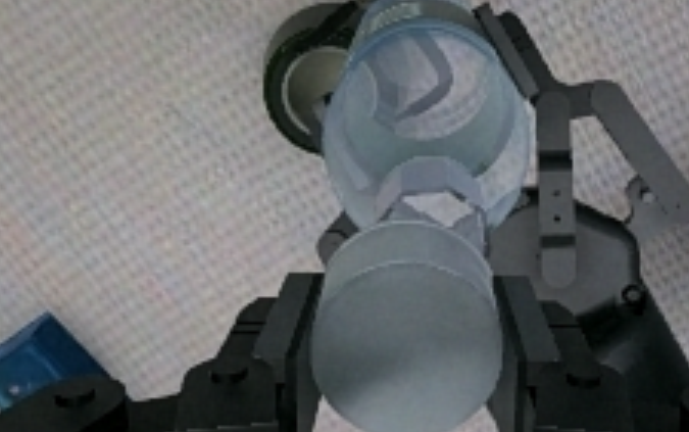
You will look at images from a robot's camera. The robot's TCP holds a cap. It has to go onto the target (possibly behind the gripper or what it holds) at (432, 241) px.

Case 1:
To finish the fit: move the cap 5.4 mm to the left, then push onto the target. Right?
Not yet. That move goes the wrong way. Tilt the cap's tail end 7 degrees away from the viewer, pivoting on its leading end. Shift the cap 5.4 mm to the right. Then slide it straight on.
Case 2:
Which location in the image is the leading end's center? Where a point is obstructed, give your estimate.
(407, 303)
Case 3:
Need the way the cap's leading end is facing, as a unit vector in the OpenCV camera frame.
[-0.02, -0.19, 0.98]
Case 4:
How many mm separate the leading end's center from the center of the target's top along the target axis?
28.2 mm
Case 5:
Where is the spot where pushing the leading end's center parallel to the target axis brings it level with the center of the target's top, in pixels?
(408, 240)
